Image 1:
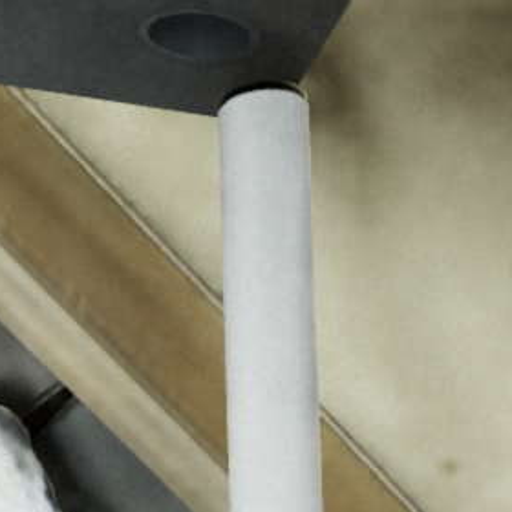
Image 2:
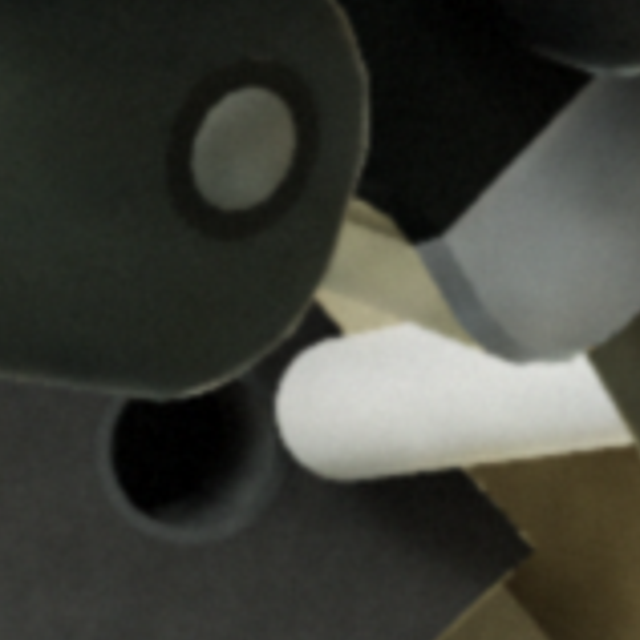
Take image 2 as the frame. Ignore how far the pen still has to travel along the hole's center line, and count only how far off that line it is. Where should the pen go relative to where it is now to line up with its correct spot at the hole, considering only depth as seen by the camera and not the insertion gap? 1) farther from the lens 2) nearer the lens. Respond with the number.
2
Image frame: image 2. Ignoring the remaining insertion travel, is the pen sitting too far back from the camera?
Yes.
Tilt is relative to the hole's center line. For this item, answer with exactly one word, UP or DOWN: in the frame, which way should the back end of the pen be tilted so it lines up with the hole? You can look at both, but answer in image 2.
DOWN
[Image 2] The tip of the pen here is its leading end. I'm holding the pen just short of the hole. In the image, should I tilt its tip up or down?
Up
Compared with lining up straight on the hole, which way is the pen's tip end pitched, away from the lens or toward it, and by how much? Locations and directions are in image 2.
Toward the lens, 3°
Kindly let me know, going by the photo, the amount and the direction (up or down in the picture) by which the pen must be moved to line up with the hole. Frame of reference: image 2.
Down, 4.4 mm
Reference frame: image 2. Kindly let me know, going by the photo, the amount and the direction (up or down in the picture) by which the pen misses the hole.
Up, 4.4 mm
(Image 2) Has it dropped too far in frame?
No
